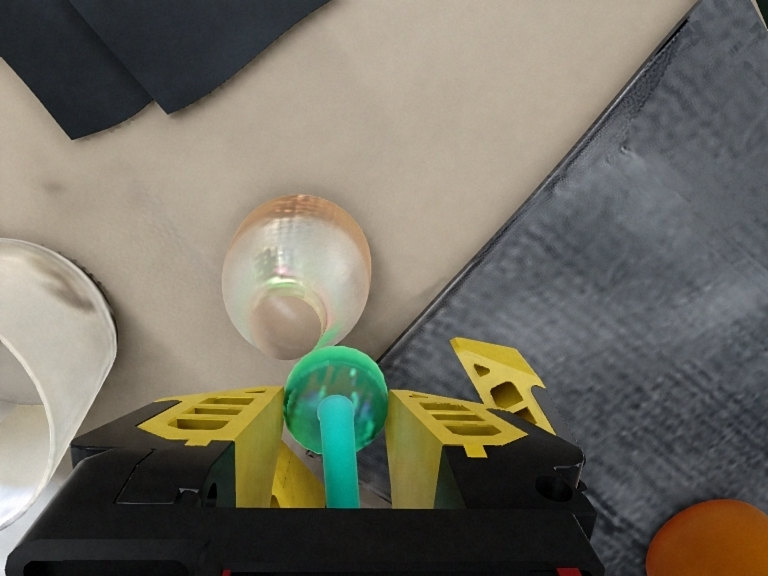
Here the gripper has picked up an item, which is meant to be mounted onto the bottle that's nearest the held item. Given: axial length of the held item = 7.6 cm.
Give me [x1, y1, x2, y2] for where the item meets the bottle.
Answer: [110, 200, 480, 570]
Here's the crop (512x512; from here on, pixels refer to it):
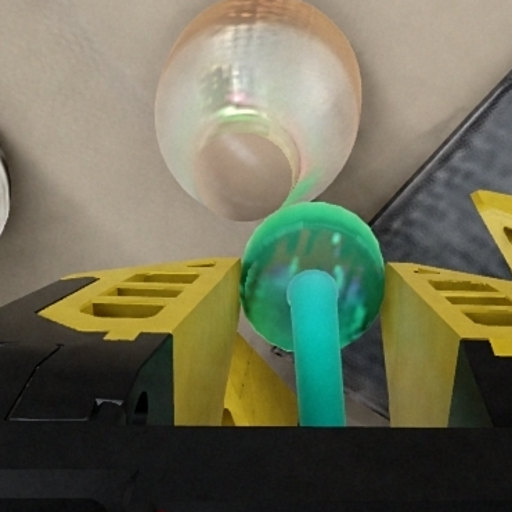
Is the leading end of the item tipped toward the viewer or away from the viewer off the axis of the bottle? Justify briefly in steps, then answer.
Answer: If it were straight, the item would be seen about 31° from end-on
It's seen about 25° from end-on
Its tail end leans 31 - 25 = 6° toward the viewer, so its leading end points away from the viewer
=> Away
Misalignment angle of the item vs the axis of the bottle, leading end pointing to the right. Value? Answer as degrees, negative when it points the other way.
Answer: 1
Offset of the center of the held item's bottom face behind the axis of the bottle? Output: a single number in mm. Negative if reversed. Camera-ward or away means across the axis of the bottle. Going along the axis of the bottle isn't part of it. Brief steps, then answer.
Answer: Leading end at (312, 266), bottle at (243, 178)
Gap along the axis ≈ 19.4 mm
Pushed straight on, it lands at (312, 226)
Its miss has a component of 43.4 px away from the viewer
Scale that way ≈ 3.62 px/mm
Offset = 43.4 / 3.62 = 12.0 mm
=> 12.0
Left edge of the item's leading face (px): (242, 261)
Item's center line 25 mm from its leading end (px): (312, 323)
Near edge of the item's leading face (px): (320, 200)
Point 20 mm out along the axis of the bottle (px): (235, 214)
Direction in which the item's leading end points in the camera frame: [-0.09, -0.23, 0.97]
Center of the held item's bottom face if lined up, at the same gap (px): (235, 213)
